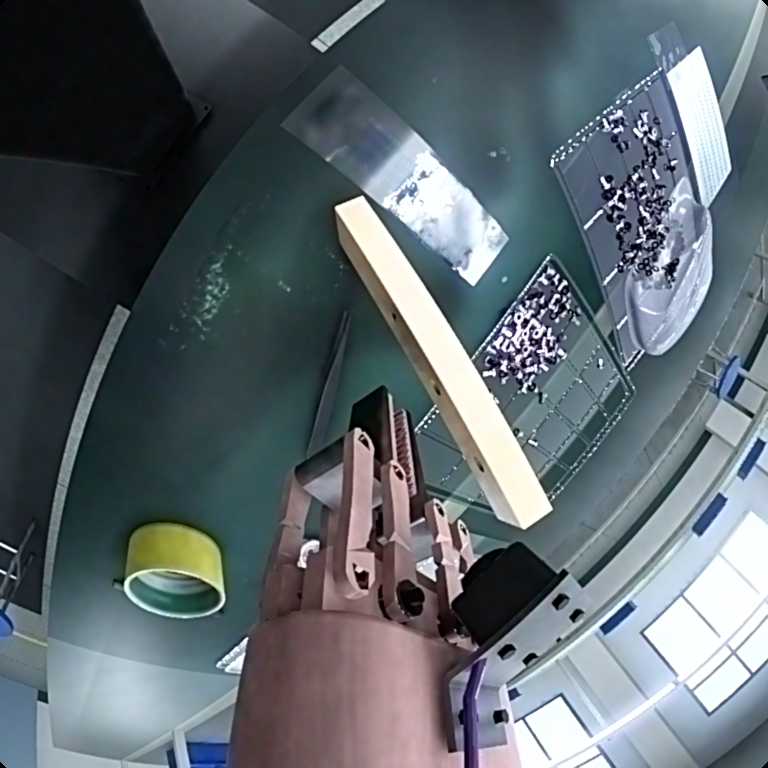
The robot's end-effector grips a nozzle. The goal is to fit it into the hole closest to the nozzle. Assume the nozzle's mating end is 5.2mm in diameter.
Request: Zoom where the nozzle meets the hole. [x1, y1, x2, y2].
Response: [370, 350, 470, 450]
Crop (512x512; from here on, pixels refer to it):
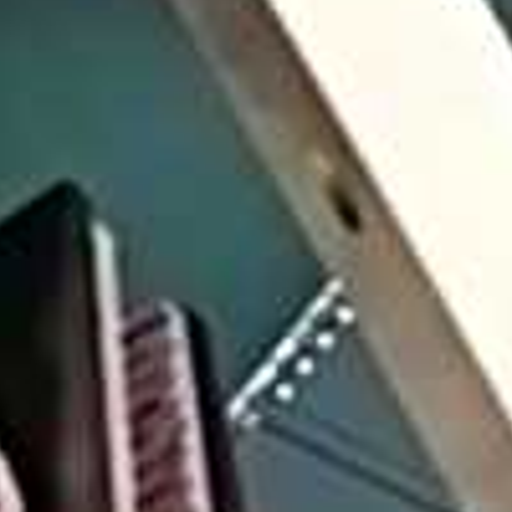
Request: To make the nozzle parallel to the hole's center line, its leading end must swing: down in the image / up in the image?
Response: up
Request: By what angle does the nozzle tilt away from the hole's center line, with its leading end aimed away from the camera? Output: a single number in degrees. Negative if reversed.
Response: -5
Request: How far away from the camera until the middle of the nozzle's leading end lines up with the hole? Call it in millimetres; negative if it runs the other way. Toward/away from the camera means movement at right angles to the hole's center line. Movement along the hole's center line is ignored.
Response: -6.8
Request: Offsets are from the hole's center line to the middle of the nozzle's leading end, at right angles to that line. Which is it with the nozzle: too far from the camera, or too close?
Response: Too far from the camera, 6.8 mm.
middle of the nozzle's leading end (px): [118, 313]
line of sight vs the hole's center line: 76°
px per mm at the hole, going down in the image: 10.3
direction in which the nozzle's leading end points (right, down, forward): [0.94, -0.33, 0.03]
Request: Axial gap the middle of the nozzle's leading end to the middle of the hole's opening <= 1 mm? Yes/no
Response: no
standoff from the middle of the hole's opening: 23.7 mm
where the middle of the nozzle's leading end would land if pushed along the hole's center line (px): [323, 202]
